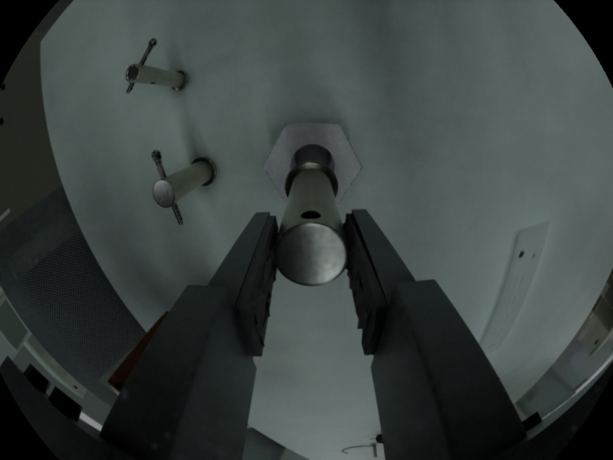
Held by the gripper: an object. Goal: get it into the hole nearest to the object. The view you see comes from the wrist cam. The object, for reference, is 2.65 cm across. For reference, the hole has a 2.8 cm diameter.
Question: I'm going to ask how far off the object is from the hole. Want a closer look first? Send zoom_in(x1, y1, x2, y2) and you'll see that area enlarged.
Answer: zoom_in(200, 70, 410, 280)
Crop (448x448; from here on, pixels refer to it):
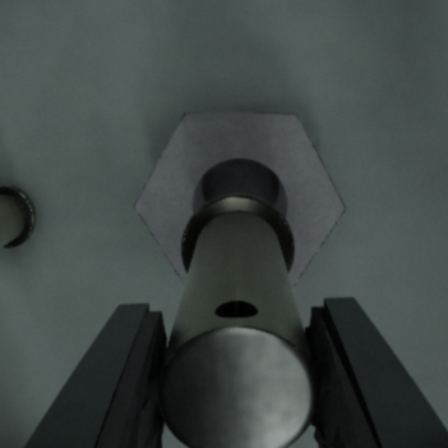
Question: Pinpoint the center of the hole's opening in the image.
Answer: (239, 205)
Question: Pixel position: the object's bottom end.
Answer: (237, 247)
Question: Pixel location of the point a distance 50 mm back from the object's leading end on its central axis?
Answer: (237, 344)
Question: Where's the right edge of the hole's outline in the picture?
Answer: (287, 206)
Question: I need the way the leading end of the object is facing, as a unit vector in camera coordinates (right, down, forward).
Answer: [0.02, -0.45, 0.89]
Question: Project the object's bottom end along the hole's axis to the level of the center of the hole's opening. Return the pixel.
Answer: (238, 219)
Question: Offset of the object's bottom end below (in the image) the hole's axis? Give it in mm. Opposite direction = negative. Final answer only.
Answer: 4.3
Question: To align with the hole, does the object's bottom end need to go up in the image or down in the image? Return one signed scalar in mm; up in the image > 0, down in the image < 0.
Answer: 4.3
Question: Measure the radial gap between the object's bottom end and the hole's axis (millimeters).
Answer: 4.3 mm
